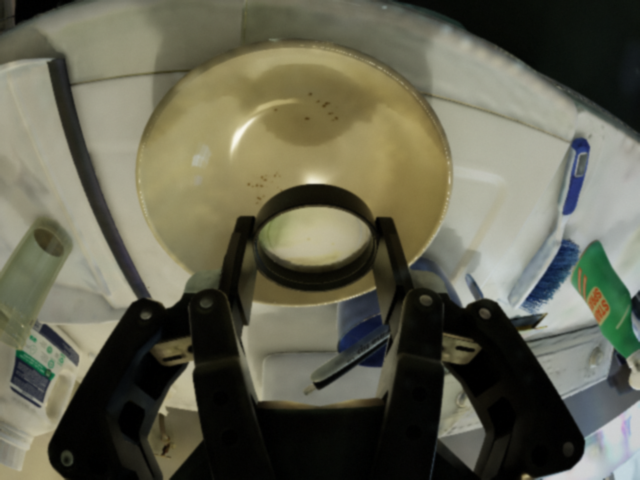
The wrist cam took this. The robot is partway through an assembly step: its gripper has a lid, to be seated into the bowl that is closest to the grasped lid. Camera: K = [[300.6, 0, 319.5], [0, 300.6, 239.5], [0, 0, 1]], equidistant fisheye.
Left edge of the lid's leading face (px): (254, 233)
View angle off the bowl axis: 38.4 degrees
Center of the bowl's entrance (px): (292, 213)

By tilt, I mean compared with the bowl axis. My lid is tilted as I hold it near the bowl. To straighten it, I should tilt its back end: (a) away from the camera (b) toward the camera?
b

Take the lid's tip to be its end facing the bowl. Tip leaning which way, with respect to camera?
Toward the camera.

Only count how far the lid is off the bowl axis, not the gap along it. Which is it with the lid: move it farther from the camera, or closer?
Move it closer to the camera, 2.0 mm.

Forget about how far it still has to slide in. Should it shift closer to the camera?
Yes
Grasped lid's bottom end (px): (314, 232)
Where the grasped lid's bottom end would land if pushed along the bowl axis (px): (313, 216)
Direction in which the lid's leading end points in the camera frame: [-0.04, -0.71, 0.71]
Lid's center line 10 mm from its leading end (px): (315, 250)
